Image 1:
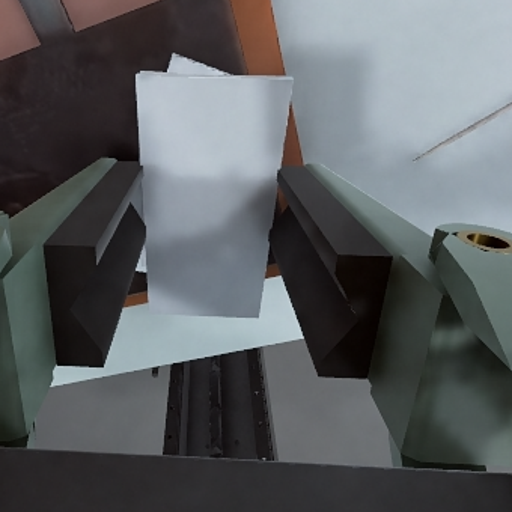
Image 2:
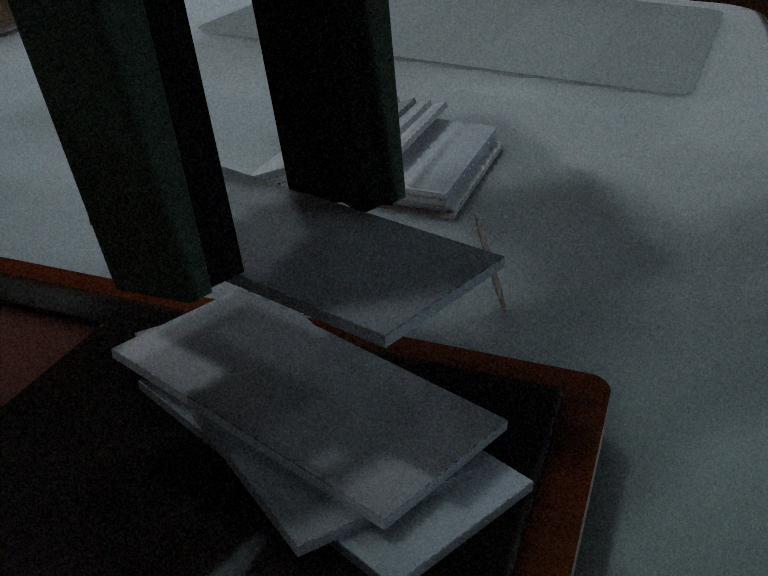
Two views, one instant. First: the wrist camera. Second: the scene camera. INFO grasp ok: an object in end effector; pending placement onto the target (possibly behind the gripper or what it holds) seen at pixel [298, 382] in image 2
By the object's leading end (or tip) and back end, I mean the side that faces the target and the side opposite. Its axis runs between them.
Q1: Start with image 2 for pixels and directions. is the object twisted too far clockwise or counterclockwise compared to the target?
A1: counterclockwise

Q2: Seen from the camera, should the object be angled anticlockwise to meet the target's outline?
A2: No

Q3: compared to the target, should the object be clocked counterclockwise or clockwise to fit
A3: clockwise

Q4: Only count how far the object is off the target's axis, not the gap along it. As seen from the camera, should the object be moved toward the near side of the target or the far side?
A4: near

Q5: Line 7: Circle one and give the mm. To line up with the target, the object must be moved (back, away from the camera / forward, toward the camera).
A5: Forward, toward the camera, 8.6 mm

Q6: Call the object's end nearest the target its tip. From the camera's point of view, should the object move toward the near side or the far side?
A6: Toward the near side.

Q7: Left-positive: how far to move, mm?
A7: -1.2 mm
